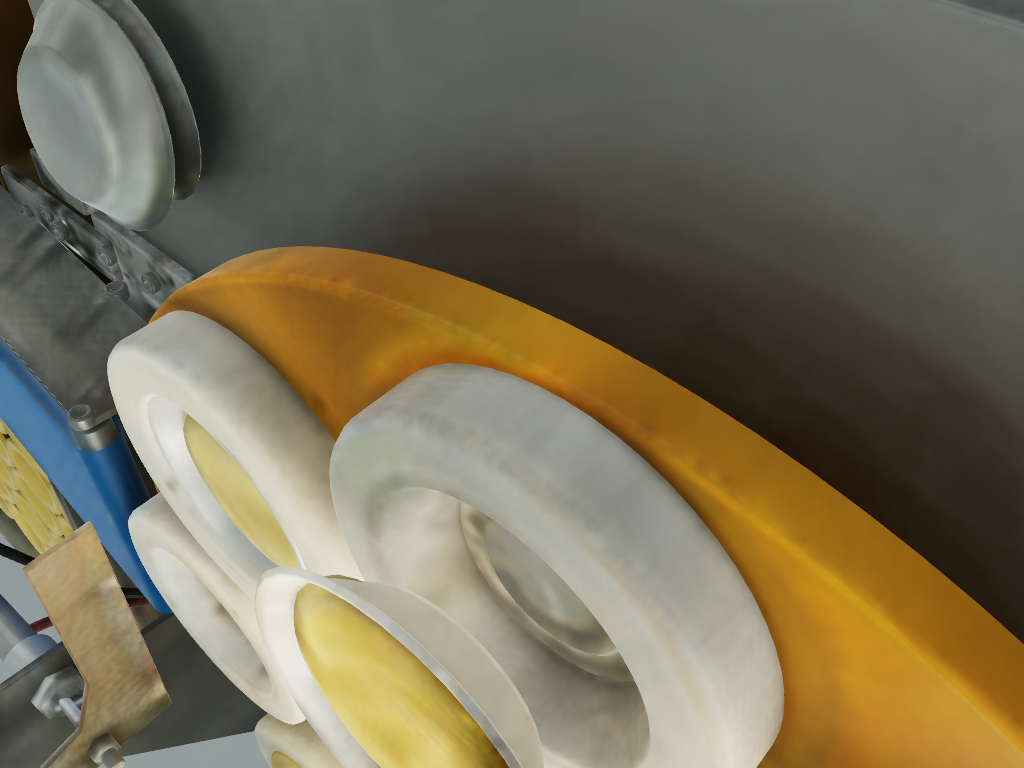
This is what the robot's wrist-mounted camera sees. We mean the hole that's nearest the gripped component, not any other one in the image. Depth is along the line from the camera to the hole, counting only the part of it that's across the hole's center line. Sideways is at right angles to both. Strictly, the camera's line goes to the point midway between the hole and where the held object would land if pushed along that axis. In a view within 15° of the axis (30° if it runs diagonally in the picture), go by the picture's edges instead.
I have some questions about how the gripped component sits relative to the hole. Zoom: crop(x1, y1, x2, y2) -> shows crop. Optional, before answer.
crop(290, 308, 750, 768)
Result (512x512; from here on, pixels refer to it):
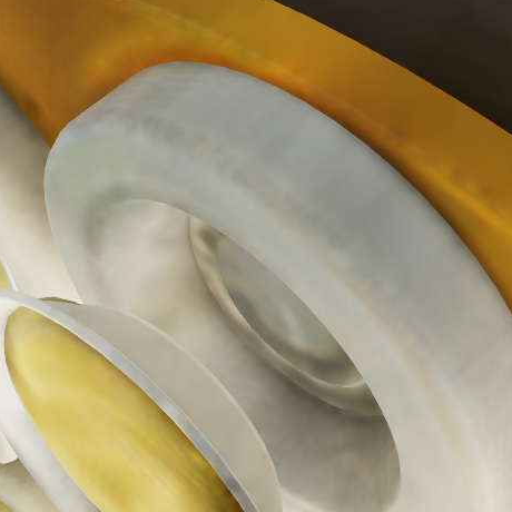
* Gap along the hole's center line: 15 mm
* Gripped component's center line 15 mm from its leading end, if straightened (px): (109, 477)

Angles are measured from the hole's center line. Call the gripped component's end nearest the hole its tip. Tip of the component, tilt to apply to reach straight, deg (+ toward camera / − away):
3.0°

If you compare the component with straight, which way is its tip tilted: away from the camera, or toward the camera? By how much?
Away from the camera, 3.0 degrees
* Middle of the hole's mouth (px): (238, 363)

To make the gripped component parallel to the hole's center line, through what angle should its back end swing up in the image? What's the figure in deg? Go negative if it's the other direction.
1.5

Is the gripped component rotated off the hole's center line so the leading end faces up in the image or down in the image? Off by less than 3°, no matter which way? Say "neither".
neither
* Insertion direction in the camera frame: [0.67, -0.52, 0.54]

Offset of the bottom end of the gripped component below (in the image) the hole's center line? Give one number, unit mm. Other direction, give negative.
-1

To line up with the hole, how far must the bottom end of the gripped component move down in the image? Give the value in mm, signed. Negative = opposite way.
1
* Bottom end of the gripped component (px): (173, 415)
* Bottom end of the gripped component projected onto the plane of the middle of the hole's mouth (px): (233, 357)
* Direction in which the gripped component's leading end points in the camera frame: [0.63, -0.51, 0.58]
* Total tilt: 3.3°
